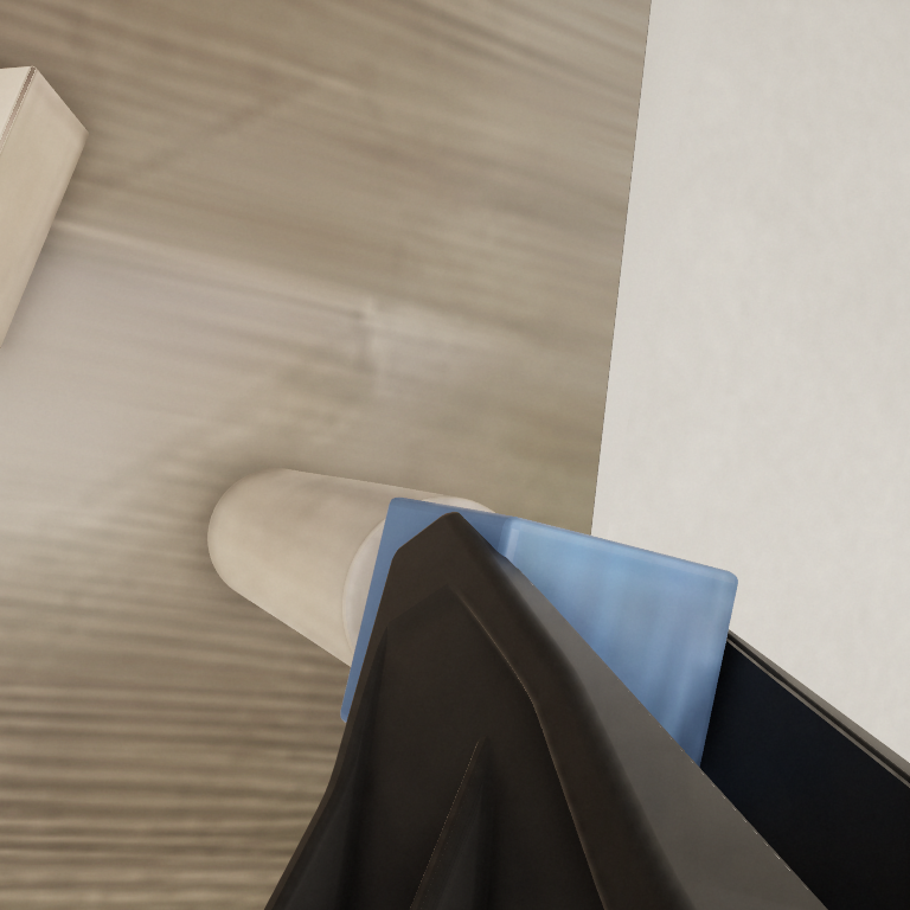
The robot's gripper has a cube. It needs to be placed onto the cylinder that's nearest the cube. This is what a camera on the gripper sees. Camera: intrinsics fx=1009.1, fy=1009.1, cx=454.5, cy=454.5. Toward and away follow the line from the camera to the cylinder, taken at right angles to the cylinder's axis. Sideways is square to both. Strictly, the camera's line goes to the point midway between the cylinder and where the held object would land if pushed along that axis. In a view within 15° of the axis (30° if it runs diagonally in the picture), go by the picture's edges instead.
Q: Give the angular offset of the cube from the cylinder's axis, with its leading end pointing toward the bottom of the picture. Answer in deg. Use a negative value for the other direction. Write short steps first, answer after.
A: Leading end at [470, 626]
10 mm back along its center line: [510, 642]
If it were straight, that would be at [508, 642]
The difference has a component of 1.0 px toward the top of the picture
At about 8.69 px/mm, that's 1.0 / 8.69 = 0.1 mm
Its rear end leans asin(0.1 / 10) = 1° that way, so its leading end points toward the bottom of the picture
Final answer: +1
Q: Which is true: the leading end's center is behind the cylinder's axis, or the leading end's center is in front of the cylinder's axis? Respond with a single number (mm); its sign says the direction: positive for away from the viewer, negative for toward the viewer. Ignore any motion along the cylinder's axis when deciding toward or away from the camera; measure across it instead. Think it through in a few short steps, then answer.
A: Leading end at [470, 626], cylinder at [443, 599]
Gap along the axis ≈ 17.6 mm
Pushed straight on, it lands at [414, 603]
Its miss has a component of 25.3 px toward the viewer
Scale that way ≈ 6.33 px/mm
Offset = 25.3 / 6.33 = 4.0 mm
Final answer: -4.0
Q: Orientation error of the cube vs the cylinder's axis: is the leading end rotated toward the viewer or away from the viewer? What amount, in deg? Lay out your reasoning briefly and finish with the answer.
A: If it were straight, the cube would be seen about 29° from end-on
It's seen about 30° from end-on
Its rear end leans 30 - 29 = 1° away from the viewer, so its leading end points toward the viewer
Final answer: 1 degree toward
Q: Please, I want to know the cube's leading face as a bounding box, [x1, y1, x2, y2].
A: [335, 494, 588, 747]
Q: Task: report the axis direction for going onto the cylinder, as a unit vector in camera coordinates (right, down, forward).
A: [-0.43, -0.03, 0.90]
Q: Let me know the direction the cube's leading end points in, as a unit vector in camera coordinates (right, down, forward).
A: [-0.45, -0.03, 0.89]
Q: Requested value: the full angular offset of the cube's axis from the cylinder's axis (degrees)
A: 1
